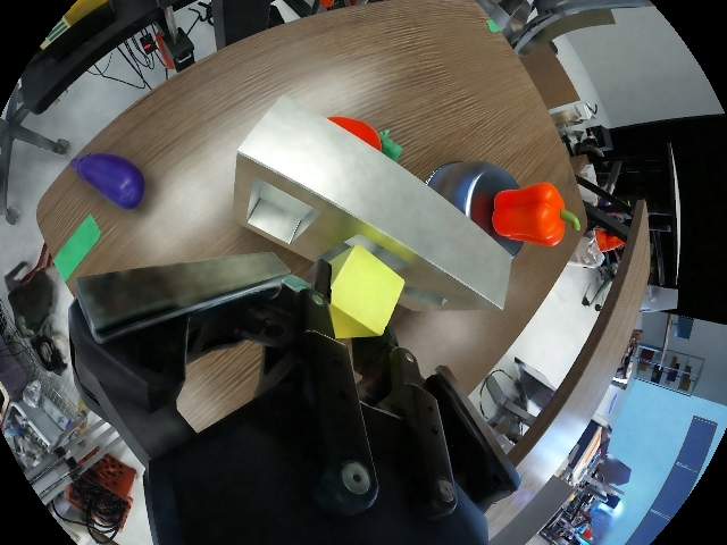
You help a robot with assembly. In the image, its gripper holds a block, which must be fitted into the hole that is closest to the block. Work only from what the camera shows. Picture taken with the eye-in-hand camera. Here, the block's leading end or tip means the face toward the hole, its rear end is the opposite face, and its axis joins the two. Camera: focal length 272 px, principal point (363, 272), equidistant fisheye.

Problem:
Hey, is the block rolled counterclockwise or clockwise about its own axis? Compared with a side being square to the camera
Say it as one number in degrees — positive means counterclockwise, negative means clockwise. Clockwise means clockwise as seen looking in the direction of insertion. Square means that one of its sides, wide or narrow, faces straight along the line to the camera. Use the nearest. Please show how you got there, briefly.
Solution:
Across its leading end, its midline runs from (328, 260) to (371, 292)
Square to the camera, that would run from (326, 263) to (375, 289)
So it's rolled about 18° clockwise
Answer: -18
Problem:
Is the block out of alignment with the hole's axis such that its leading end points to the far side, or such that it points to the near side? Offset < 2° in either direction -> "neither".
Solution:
far side
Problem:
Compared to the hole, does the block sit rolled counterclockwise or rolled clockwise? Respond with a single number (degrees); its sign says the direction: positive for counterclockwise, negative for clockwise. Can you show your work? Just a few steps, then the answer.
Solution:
Across its leading end, its midline runs from (328, 260) to (371, 292)
Matched to the hole, that would run from (328, 260) to (372, 291)
So it's rolled about 0°
Answer: 0
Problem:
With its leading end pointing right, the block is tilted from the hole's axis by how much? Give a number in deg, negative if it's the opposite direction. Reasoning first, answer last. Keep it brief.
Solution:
Leading end at (351, 276)
20 mm back along its center line: (334, 308)
If it were straight, that would be at (337, 311)
The difference has a component of 4.2 px left
At about 1.96 px/mm, that's 4.2 / 1.96 = 2.1 mm
Its rear end leans asin(2.1 / 20) = 6° that way, so its leading end points right
Answer: 6
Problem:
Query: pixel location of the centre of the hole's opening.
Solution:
(358, 260)
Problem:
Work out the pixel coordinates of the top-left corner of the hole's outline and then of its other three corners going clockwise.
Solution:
(316, 257), (359, 233), (414, 265), (357, 278)
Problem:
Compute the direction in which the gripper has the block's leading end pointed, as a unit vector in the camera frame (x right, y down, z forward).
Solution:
[0.40, -0.79, 0.47]
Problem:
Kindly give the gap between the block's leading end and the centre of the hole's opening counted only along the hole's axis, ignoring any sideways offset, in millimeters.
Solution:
8.8
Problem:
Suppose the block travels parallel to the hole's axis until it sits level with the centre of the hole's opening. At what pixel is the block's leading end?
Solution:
(356, 261)
